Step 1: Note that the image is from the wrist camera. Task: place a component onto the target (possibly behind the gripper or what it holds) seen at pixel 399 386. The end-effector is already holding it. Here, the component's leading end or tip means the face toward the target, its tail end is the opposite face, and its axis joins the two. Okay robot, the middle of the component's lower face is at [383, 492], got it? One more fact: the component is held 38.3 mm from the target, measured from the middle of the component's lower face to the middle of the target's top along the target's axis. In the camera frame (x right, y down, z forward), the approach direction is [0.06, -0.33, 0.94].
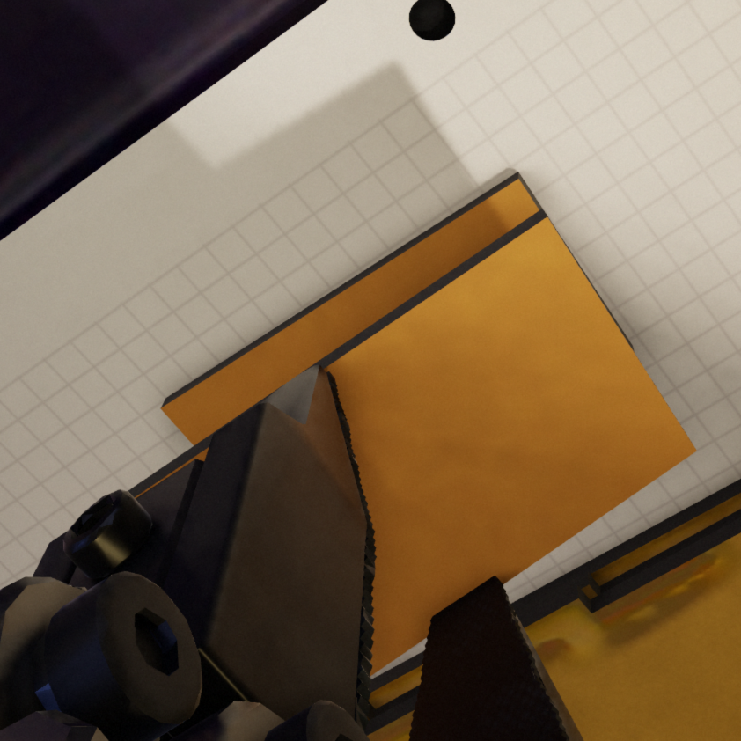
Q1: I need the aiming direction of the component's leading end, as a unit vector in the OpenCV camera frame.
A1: [-0.06, -0.25, 0.97]
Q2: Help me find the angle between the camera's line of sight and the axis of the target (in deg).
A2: 29.6
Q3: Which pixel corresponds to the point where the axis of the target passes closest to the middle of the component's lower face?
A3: [371, 560]
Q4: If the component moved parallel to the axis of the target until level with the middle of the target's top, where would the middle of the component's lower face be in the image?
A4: [408, 330]
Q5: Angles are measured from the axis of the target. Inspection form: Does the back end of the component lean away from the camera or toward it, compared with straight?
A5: The back end leans 5.6° toward the camera.
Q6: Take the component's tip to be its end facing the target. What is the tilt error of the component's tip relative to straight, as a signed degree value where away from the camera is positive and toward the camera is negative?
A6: +5.6°
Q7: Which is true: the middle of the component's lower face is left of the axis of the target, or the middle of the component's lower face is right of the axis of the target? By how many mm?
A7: 0.1 mm right
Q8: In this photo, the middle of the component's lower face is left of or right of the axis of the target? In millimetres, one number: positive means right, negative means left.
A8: 0.1
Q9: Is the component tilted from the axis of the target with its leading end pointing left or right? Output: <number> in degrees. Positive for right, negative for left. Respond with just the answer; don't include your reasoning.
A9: -6.3
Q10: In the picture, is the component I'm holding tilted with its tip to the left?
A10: Yes
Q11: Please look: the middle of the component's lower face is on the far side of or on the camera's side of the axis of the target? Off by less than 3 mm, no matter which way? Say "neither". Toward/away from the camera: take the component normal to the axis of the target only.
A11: camera's side
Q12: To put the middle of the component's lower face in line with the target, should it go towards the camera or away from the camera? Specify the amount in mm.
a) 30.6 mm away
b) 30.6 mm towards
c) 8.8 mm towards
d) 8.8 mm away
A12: d
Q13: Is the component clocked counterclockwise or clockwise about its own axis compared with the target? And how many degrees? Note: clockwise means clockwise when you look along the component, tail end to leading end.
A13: 0.6° clockwise
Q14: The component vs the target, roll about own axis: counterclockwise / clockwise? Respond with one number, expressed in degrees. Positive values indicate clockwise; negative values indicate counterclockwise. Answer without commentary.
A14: 0.6
